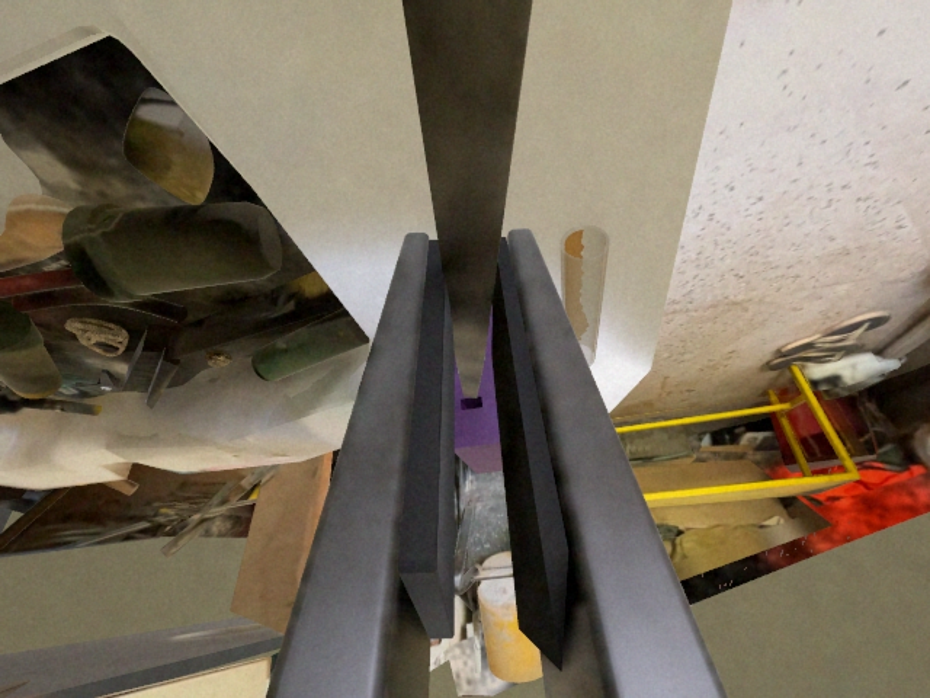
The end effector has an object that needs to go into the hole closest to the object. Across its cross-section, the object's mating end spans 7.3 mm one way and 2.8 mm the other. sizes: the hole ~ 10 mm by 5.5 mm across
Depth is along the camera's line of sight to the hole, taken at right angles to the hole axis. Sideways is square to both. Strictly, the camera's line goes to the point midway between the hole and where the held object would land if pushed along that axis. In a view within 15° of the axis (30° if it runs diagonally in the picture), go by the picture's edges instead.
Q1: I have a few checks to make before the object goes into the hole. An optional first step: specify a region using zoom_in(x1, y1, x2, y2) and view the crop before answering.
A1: zoom_in(400, 300, 550, 450)
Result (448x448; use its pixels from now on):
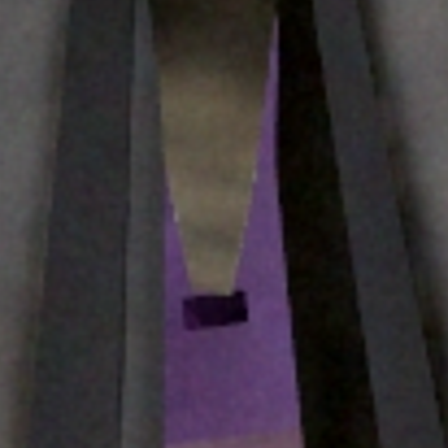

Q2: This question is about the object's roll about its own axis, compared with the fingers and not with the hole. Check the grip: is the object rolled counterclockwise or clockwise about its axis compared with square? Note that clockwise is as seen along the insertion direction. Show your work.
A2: Across its leading end, its midline runs from [191, 280] to [232, 287]
Square in the fingers, that would run from [191, 284] to [233, 283]
So it's rolled about 11° clockwise
Answer: clockwise

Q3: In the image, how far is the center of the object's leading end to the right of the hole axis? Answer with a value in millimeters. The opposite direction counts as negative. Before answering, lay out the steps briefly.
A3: Leading end at [212, 283], hole at [214, 310]
Gap along the axis ≈ 10.8 mm
Pushed straight in, it lands at [227, 310]
Its miss has a component of 11.1 px right
Scale that way ≈ 6.56 px/mm
Offset = 11.1 / 6.56 = 1.7 mm
Answer: 1.7

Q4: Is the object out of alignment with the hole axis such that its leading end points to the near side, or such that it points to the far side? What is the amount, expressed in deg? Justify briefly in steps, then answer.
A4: Leading end at [212, 283]
50 mm back along its center line: [212, 203]
If it were straight, that would be at [108, 109]
The difference has a component of 121.3 px to the near side
At about 8.01 px/mm, that's 121.3 / 8.01 = 15.1 mm
Its back end leans asin(15.1 / 50) = 18° that way, so its leading end points to the far side
Answer: 18° to the far side

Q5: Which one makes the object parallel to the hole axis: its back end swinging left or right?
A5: left

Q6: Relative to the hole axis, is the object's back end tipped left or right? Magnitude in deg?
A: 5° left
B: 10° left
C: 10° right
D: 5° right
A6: D
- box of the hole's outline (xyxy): [182, 288, 248, 331]
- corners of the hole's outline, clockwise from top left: [182, 298], [245, 288], [248, 322], [184, 331]
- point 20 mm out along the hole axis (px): [182, 258]
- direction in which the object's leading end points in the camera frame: [0.01, 0.28, 0.96]
